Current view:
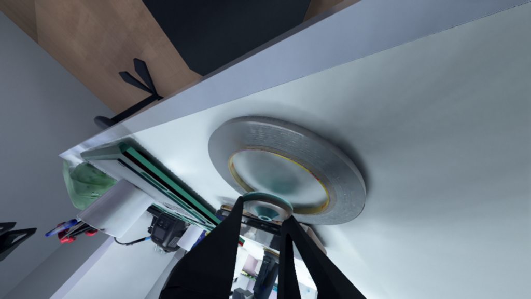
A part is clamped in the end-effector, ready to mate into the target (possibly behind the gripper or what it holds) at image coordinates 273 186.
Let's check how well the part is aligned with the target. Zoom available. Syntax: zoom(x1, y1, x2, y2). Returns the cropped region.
zoom(180, 90, 370, 280)
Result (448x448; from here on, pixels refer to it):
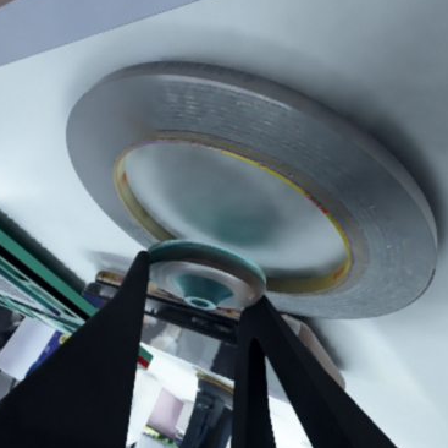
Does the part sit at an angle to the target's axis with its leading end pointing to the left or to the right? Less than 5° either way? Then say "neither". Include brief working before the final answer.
Leading end at (206, 264)
10 mm back along its center line: (199, 292)
If it were straight, that would be at (194, 290)
The difference has a component of 5.5 px to the right
At about 2.97 px/mm, that's 5.5 / 2.97 = 1.9 mm
Its tail end leans asin(1.9 / 10) = 11° that way, so its leading end points to the left
Answer: left
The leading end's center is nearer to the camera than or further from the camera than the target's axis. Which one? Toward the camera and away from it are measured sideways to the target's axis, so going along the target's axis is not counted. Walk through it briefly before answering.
Leading end at (206, 264), target at (220, 229)
Gap along the axis ≈ 5.9 mm
Pushed straight in, it lands at (212, 249)
Its miss has a component of 22.0 px further from the camera
Scale that way ≈ 1.23 px/mm
Offset = 22.0 / 1.23 = 17.9 mm
Answer: further
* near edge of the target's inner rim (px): (250, 162)
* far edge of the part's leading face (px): (198, 281)
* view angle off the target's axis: 64°
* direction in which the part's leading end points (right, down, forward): [0.23, -0.75, 0.62]
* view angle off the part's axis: 69°
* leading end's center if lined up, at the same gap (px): (213, 244)
